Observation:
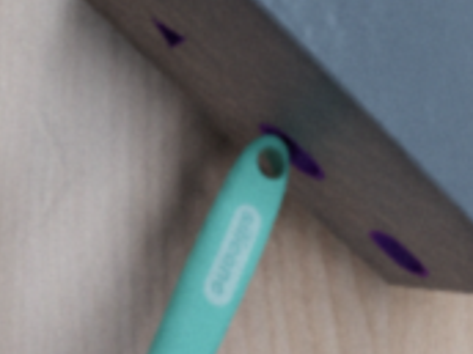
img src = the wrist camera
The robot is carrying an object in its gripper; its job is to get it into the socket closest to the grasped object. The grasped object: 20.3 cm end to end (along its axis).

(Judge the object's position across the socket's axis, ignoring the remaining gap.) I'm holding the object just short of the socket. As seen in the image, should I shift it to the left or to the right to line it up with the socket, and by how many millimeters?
To the right, 4.8 mm
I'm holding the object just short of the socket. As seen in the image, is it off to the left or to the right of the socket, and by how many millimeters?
To the left, 4.8 mm
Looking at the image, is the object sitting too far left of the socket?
Yes
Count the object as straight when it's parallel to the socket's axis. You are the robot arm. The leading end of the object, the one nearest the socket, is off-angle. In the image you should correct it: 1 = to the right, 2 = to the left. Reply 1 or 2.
1
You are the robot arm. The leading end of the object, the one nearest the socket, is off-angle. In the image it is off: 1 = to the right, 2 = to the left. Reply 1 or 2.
2
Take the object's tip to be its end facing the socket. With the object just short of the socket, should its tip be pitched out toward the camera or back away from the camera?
Out toward the camera
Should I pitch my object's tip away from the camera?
No.
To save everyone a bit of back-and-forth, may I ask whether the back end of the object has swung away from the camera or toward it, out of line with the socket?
Toward
